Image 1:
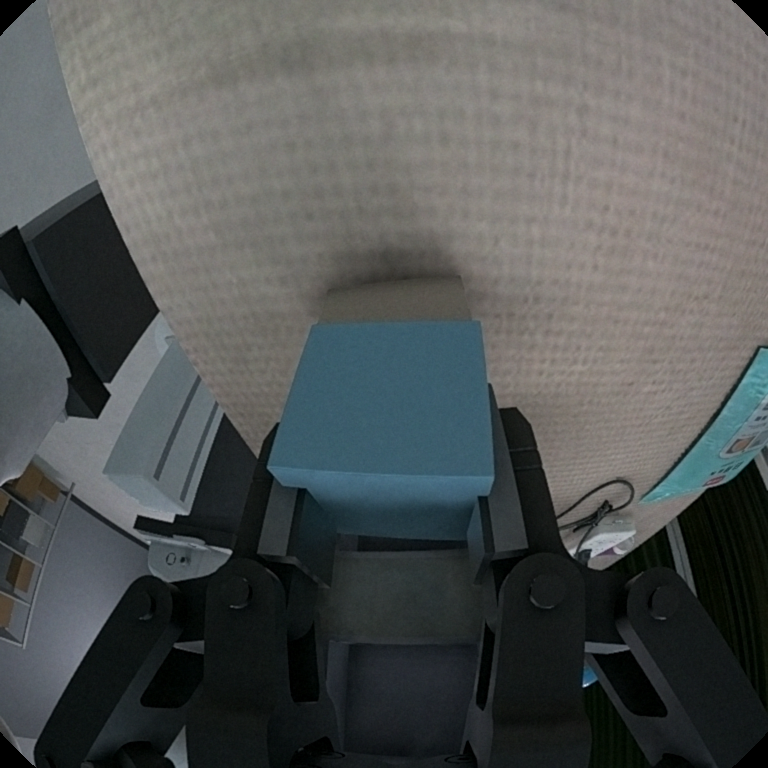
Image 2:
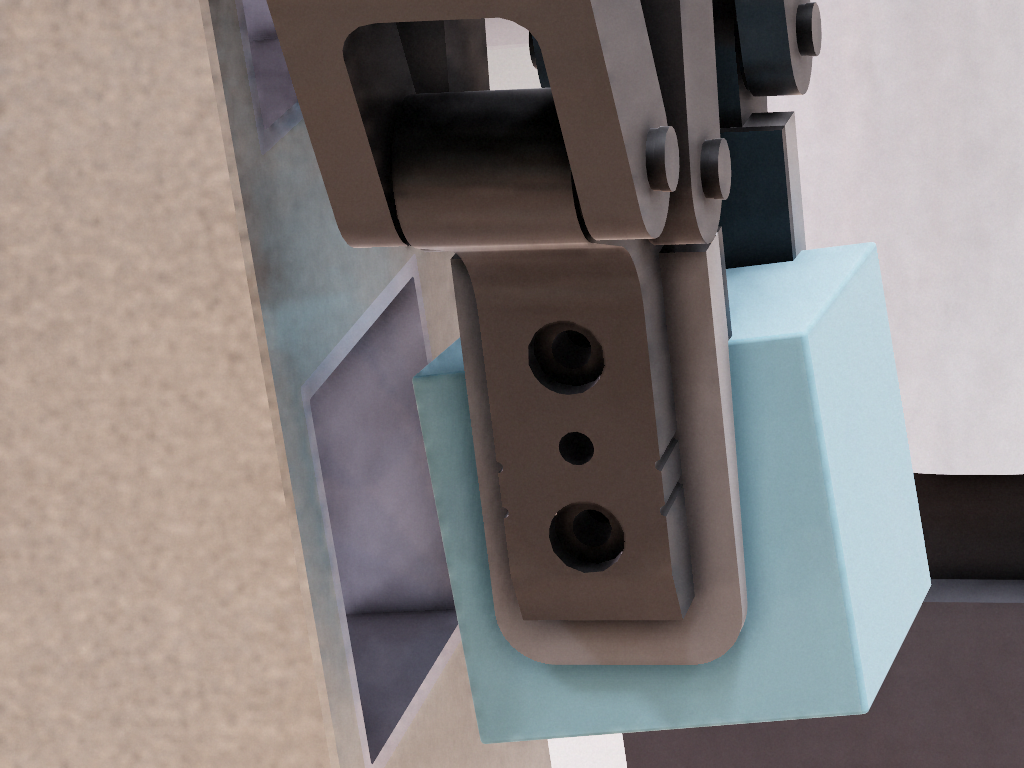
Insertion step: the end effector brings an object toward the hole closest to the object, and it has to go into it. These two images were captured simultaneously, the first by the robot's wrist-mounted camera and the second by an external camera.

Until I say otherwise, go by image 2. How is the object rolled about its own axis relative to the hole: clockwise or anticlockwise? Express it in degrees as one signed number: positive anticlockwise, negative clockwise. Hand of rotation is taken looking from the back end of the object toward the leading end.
-4
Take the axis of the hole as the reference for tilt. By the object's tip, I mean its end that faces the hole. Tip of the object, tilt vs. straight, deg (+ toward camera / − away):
-3°
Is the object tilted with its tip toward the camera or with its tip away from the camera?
It's tilted 3° with its tip away from the camera.
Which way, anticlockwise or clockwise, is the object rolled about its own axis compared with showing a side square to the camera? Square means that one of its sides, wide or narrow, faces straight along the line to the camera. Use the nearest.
anticlockwise
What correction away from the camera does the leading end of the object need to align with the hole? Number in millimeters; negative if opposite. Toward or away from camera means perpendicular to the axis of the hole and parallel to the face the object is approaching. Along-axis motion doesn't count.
0
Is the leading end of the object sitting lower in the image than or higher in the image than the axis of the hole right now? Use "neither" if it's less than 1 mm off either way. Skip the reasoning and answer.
neither
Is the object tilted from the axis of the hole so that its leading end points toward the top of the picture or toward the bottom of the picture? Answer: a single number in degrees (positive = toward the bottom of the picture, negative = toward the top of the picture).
+3
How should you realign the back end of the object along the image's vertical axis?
Tilt it down
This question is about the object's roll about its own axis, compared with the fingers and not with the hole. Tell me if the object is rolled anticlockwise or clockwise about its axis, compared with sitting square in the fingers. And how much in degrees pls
clockwise, 5°
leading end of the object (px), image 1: [403, 473]
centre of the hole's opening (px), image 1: [407, 491]
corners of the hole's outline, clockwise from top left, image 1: [349, 442], [468, 435], [479, 547], [337, 551]
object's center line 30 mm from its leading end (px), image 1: [389, 403]
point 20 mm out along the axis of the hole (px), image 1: [399, 453]
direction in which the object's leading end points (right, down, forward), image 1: [0.13, 0.64, 0.76]
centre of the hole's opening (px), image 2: [393, 511]
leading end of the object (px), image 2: [499, 505]
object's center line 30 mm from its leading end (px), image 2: [814, 473]
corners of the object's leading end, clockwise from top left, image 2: [409, 377], [517, 283], [578, 619], [479, 746]
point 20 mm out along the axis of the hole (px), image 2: [601, 500]
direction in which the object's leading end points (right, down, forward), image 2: [-0.95, 0.11, 0.30]
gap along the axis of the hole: 10 mm
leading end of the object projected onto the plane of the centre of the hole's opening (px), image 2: [394, 511]
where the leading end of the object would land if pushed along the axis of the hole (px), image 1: [407, 491]
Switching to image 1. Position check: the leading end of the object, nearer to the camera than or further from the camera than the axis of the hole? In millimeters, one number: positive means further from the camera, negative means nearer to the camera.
0
